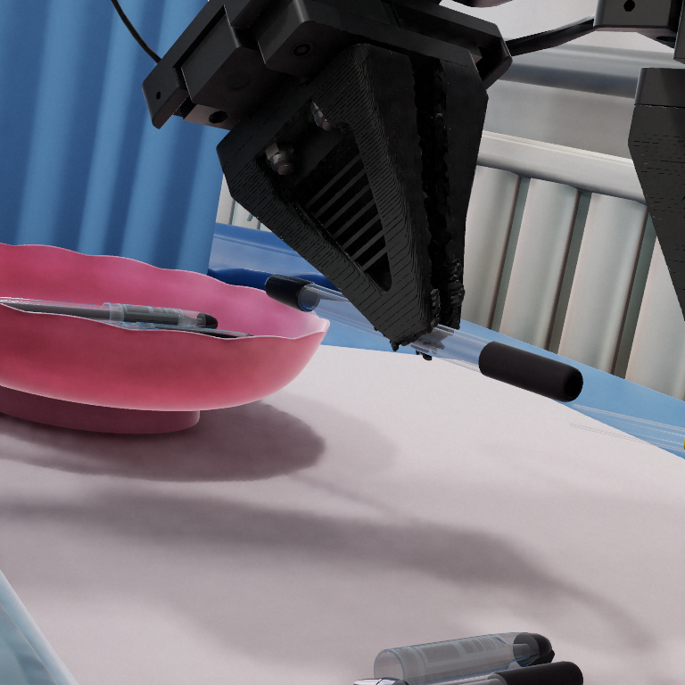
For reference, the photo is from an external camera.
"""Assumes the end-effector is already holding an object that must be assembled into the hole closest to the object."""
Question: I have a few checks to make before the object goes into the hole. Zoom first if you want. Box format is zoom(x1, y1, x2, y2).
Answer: zoom(520, 310, 680, 470)
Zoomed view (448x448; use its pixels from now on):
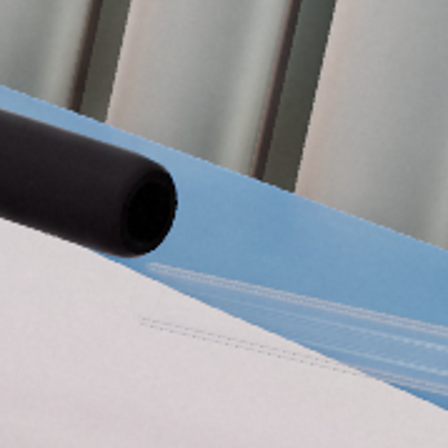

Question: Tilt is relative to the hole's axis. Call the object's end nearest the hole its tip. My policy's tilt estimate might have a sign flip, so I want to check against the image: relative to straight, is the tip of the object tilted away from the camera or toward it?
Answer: The tip is tilted toward the camera.

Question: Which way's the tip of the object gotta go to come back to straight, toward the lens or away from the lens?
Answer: Away

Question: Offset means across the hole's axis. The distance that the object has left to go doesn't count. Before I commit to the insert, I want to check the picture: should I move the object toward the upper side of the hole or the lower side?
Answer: Move it toward the upper side in the picture.

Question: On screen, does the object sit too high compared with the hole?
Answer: No

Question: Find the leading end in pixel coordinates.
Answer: (147, 293)

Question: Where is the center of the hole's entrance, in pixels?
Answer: (147, 212)

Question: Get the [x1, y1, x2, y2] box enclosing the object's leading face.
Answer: [130, 262, 163, 324]

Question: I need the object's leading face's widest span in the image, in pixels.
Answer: 63 px

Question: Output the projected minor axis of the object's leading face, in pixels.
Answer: 31 px

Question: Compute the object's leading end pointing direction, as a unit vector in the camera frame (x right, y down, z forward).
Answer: [-0.76, -0.16, 0.63]

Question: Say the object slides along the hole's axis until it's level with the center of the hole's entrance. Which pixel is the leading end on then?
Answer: (125, 284)
